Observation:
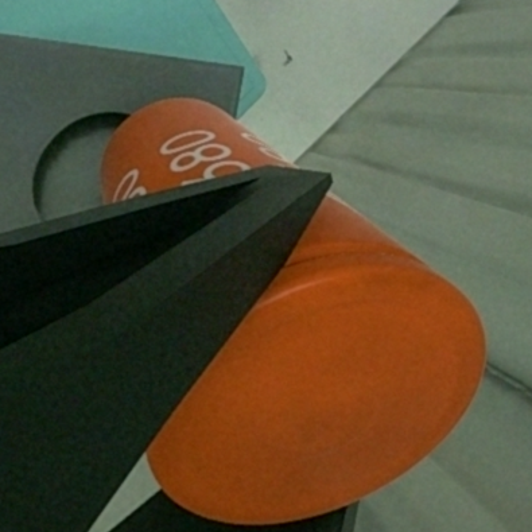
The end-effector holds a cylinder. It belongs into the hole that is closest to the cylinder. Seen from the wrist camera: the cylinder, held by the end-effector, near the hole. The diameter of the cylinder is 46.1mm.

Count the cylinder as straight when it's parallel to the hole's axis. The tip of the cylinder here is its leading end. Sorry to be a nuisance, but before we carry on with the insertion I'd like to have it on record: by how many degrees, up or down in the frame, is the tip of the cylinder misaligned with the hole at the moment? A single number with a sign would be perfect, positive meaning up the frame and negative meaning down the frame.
+7°

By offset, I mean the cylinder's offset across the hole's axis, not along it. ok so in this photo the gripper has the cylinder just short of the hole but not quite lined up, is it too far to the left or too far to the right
too far to the right

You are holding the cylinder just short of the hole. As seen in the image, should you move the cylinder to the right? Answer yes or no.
No

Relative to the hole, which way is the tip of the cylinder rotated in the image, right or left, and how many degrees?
Right, 11 degrees

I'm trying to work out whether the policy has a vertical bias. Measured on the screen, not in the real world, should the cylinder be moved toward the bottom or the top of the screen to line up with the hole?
Bottom
